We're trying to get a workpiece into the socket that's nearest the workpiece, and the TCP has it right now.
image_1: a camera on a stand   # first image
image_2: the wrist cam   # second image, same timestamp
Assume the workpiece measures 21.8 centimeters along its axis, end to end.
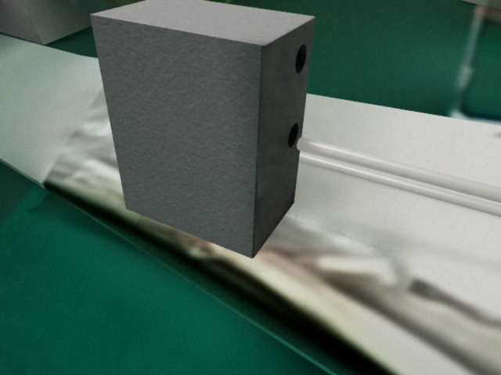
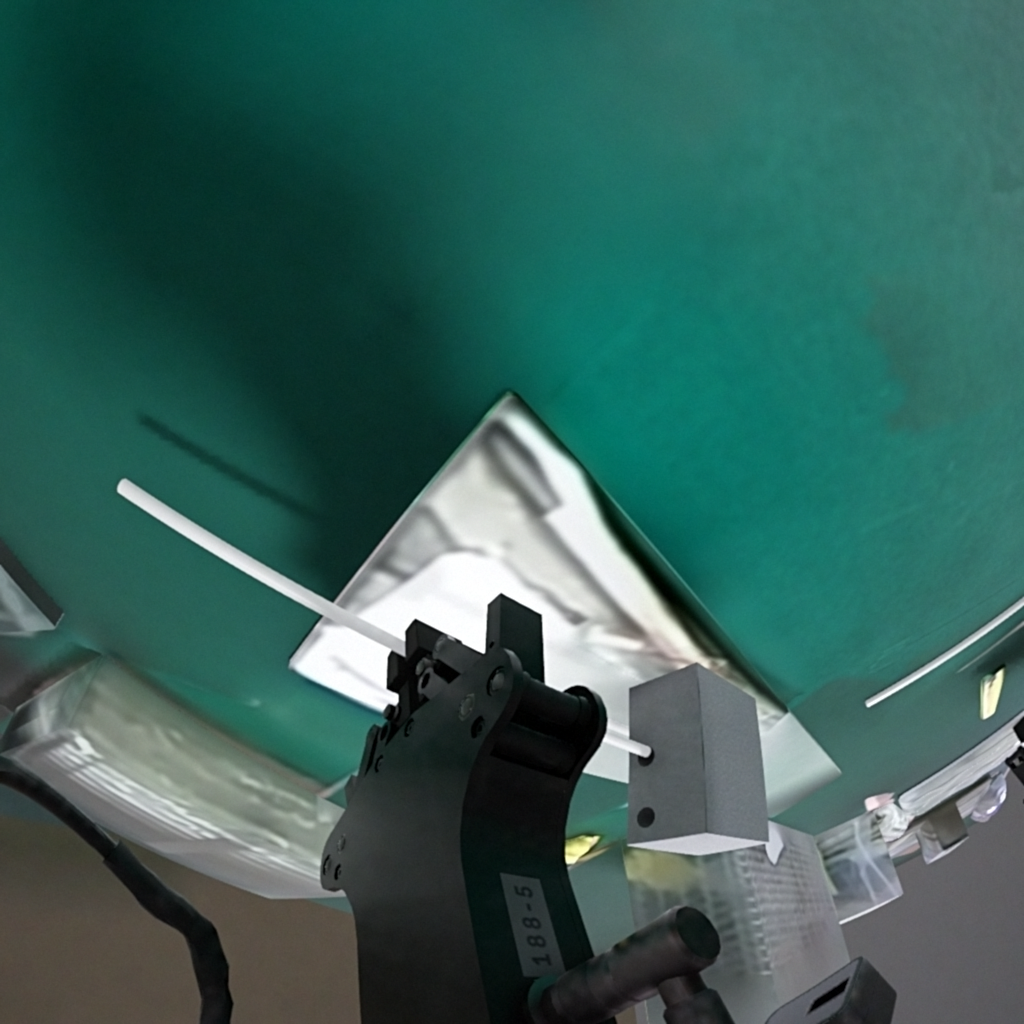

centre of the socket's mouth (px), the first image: (293, 135)
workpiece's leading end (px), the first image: (298, 143)
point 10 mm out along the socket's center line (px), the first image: (319, 142)
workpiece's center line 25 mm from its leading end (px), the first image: (369, 161)
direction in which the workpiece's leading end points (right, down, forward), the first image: [-0.92, -0.28, 0.28]
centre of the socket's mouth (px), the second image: (646, 756)
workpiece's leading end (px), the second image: (647, 752)
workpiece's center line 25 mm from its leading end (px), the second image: (606, 736)
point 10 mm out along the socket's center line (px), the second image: (632, 751)
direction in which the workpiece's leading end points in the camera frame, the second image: [0.79, 0.50, 0.35]
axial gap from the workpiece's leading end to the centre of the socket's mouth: 3 mm
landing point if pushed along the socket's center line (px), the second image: (651, 753)
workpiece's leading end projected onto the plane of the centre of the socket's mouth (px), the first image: (289, 140)
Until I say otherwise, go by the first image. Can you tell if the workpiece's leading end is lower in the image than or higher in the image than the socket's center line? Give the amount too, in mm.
2 mm lower
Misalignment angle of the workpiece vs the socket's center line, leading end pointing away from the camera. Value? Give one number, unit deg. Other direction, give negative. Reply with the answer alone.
-5
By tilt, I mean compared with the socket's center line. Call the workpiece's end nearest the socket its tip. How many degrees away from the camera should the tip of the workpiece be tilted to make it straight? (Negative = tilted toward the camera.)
5°
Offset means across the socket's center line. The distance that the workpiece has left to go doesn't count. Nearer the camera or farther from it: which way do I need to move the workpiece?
Farther from it.
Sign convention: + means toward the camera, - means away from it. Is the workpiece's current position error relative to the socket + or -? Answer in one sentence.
The error is +.
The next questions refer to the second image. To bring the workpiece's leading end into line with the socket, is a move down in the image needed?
yes
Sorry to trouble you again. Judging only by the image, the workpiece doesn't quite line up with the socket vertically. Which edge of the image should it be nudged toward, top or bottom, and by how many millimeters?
Bottom, 2 mm
